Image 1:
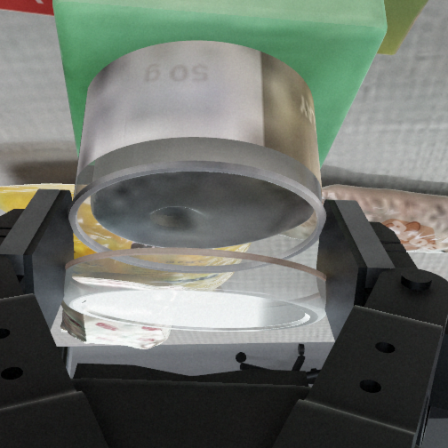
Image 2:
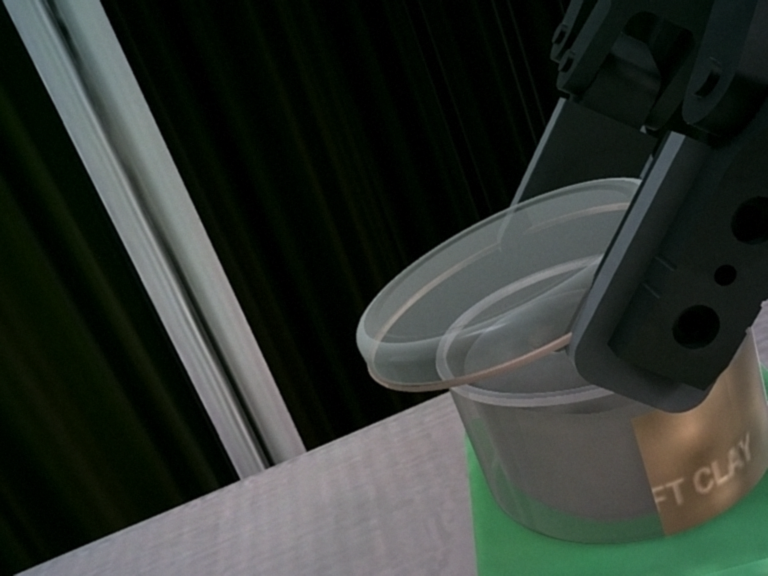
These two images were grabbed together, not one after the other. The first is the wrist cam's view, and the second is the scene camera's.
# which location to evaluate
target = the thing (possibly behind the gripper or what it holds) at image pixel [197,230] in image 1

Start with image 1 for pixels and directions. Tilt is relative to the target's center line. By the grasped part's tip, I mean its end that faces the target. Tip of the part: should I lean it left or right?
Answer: Left.
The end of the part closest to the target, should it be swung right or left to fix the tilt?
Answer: It should be swung left.
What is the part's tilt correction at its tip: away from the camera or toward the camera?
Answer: The tip needs 8° away from the camera.
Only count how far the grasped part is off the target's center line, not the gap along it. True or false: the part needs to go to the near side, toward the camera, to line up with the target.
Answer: True
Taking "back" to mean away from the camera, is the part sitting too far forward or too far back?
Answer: too far back
